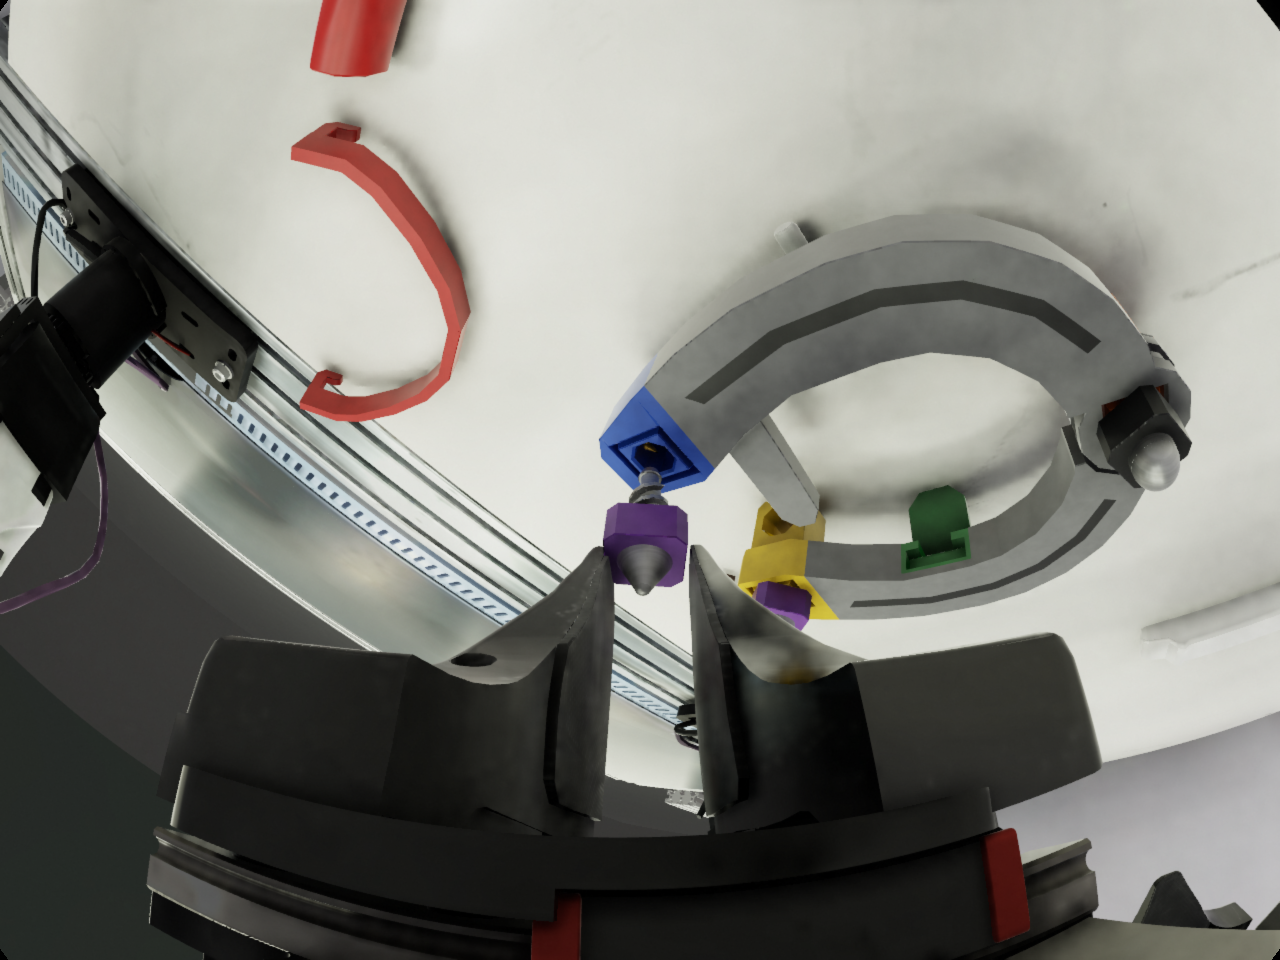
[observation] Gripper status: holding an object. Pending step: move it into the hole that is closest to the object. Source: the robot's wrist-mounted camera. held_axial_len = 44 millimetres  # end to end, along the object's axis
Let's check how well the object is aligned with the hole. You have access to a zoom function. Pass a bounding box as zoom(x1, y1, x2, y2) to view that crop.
zoom(570, 420, 730, 580)
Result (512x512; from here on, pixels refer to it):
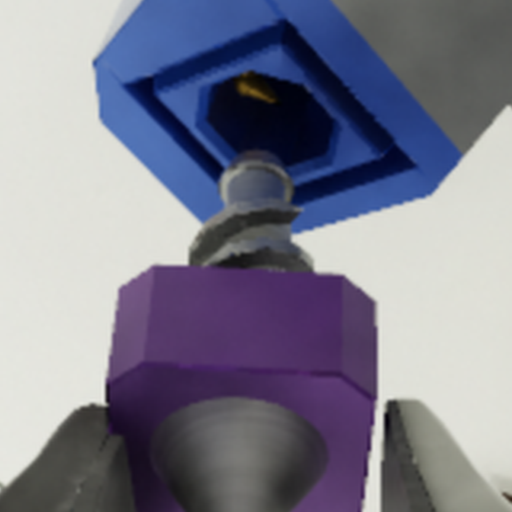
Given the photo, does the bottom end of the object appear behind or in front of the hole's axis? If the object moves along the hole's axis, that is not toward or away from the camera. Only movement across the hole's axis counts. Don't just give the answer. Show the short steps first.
Leading end at (257, 168), hole at (267, 125)
Gap along the axis ≈ 2.0 mm
Pushed straight in, it lands at (262, 153)
Its miss has a component of 27.3 px away from the viewer
Scale that way ≈ 6.96 px/mm
Offset = 27.3 / 6.96 = 3.9 mm
Final answer: behind
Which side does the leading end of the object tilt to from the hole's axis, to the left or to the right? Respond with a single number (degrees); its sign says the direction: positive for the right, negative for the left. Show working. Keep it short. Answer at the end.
Leading end at (257, 168)
30 mm back along its center line: (241, 415)
If it were straight, that would be at (164, 429)
The difference has a component of 66.8 px to the right
At about 12.12 px/mm, that's 66.8 / 12.12 = 5.5 mm
Its tail end leans asin(5.5 / 30) = 11° that way, so its leading end points to the left
Final answer: -11
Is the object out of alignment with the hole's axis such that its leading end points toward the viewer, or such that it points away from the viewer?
away
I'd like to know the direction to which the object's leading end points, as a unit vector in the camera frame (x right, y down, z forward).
[0.06, -0.68, 0.73]
